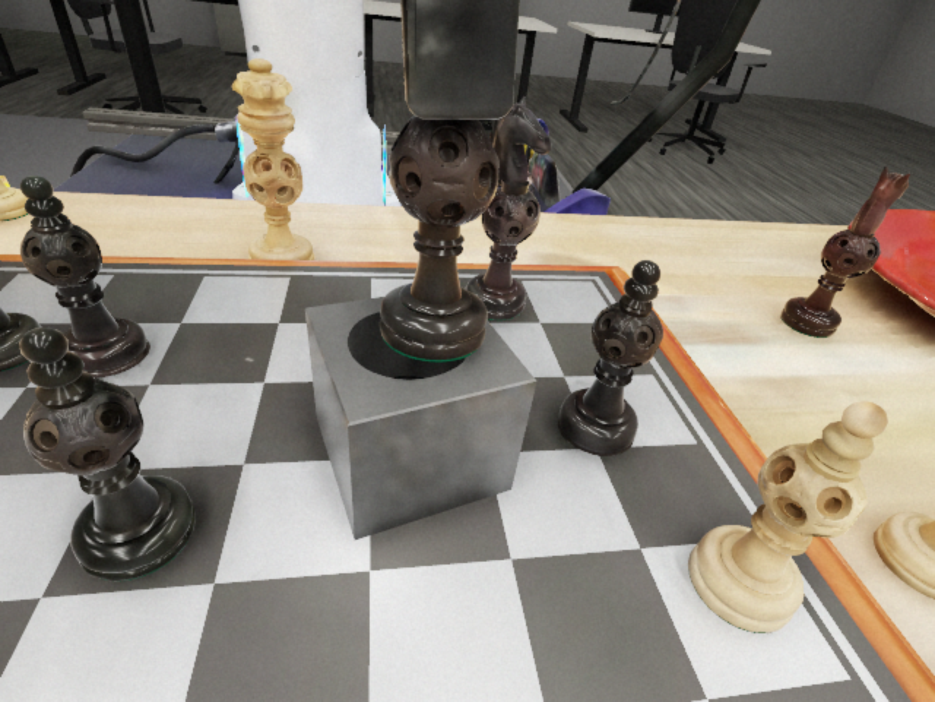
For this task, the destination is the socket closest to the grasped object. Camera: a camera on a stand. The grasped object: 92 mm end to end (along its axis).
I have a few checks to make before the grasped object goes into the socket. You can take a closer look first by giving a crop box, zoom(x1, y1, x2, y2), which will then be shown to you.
zoom(260, 60, 680, 480)
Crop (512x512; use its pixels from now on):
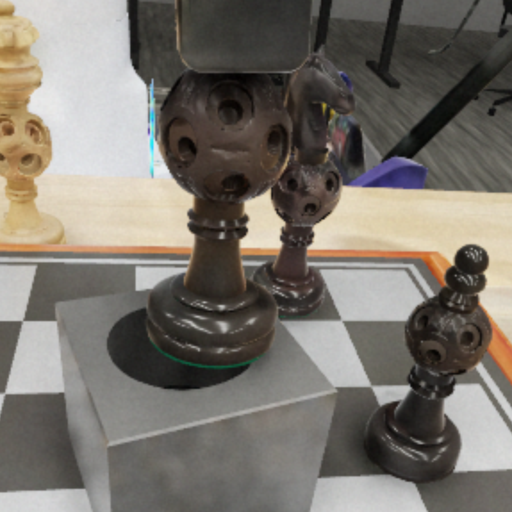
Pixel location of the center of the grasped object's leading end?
(210, 336)
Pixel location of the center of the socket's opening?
(182, 342)
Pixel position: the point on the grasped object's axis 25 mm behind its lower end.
(219, 235)
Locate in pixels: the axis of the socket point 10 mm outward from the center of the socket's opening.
(183, 305)
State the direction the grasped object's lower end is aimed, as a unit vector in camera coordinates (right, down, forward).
[-0.11, 0.85, 0.52]
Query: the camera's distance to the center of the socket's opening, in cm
14.7 cm
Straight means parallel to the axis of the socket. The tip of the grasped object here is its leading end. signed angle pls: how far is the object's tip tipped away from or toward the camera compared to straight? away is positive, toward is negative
-6°
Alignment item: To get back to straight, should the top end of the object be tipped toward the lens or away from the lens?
The top end should be tipped 6° toward the lens.
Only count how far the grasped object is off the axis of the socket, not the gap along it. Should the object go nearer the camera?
Yes
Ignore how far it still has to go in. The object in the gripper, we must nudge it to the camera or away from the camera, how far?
To the camera, 1.4 mm.
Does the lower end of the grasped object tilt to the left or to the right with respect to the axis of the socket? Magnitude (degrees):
1 degree left
